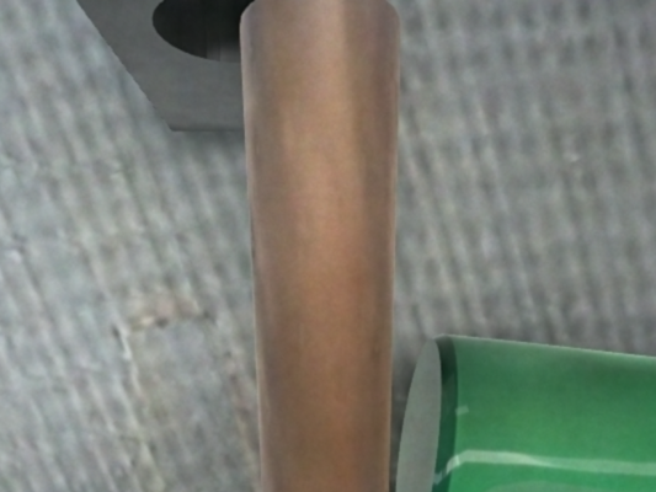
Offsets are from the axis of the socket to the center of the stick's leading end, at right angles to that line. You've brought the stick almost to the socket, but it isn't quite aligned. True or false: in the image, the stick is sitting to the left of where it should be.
False

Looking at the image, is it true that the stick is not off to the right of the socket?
No

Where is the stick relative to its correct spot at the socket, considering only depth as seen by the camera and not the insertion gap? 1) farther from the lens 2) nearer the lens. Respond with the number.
2

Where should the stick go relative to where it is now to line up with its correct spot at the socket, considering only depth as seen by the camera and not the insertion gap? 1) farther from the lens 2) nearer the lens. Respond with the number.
1

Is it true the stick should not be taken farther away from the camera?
No

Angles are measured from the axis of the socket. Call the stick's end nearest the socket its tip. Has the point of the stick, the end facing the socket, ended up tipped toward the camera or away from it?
Toward the camera
